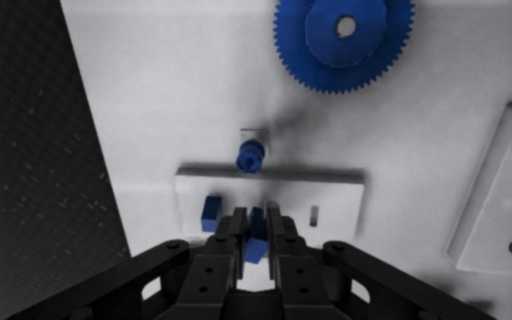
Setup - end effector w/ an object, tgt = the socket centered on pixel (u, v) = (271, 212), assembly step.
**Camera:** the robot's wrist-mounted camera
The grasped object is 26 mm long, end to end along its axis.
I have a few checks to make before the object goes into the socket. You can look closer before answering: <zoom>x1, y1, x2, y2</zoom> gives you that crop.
<zoom>220, 160, 320, 260</zoom>
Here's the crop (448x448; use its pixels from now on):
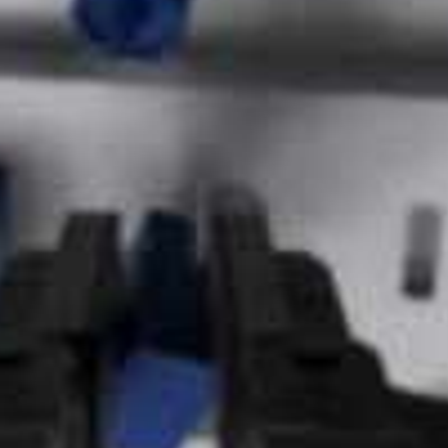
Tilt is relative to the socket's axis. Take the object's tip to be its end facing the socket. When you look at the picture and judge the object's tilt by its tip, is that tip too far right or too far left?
The tip is too far left.
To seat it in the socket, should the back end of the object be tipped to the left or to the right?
left
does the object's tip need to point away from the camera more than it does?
yes
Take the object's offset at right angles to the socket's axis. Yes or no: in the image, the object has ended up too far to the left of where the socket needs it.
Yes
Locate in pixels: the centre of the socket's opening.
(232, 236)
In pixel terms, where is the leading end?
(155, 254)
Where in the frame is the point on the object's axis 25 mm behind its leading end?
(152, 404)
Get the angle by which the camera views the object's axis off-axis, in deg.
47°
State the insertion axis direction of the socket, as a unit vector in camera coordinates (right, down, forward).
[0.11, -0.45, 0.89]
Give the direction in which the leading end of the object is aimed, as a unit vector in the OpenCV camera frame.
[0.01, -0.58, 0.81]
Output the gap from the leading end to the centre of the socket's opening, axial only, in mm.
6 mm
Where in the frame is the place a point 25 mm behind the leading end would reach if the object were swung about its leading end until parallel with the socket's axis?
(132, 382)
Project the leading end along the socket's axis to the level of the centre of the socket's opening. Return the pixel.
(160, 226)
